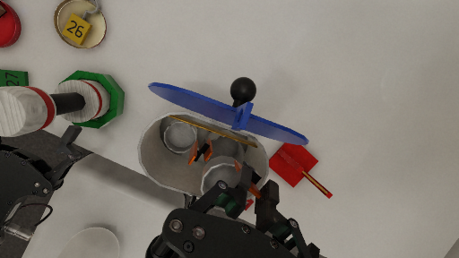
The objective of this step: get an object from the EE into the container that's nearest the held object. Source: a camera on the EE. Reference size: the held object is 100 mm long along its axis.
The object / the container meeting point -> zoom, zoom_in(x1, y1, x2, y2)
zoom_in(130, 98, 290, 258)
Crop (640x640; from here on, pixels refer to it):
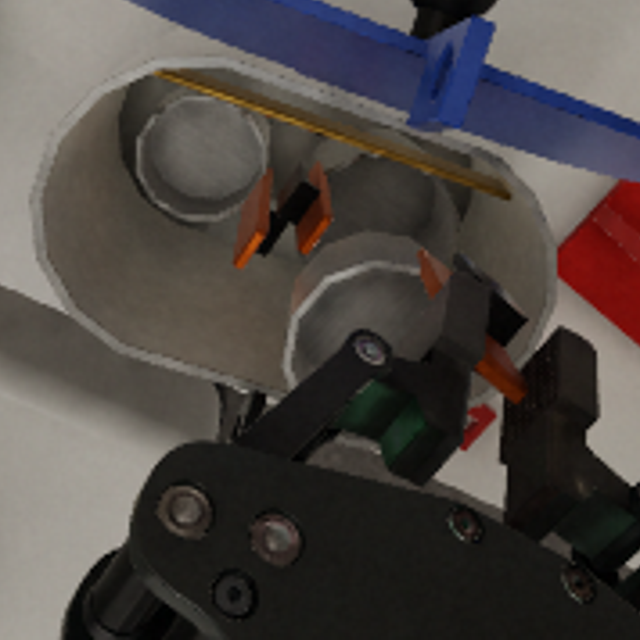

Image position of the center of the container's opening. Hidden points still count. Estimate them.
(377, 232)

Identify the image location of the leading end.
(373, 314)

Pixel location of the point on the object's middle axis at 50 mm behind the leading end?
(385, 377)

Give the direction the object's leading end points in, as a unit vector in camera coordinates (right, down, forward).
[-0.08, -0.08, 0.99]

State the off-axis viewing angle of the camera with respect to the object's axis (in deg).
16°

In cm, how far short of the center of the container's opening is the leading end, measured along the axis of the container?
Hard to tell from this far: roughly 6.00 to 9.40 cm. A closer look would settle it.

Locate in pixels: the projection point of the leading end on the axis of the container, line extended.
(403, 316)

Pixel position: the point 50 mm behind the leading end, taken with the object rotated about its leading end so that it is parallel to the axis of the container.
(393, 403)

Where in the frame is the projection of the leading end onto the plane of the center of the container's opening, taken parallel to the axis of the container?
(354, 230)

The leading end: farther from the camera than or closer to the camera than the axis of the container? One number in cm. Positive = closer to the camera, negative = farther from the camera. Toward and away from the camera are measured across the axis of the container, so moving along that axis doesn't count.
+0.30

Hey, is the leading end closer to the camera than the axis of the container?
yes

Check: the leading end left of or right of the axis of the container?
left

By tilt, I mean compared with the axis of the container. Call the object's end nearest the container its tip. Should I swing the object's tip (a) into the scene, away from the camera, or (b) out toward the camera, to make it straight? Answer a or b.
b

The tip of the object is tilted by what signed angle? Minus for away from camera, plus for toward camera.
-7°
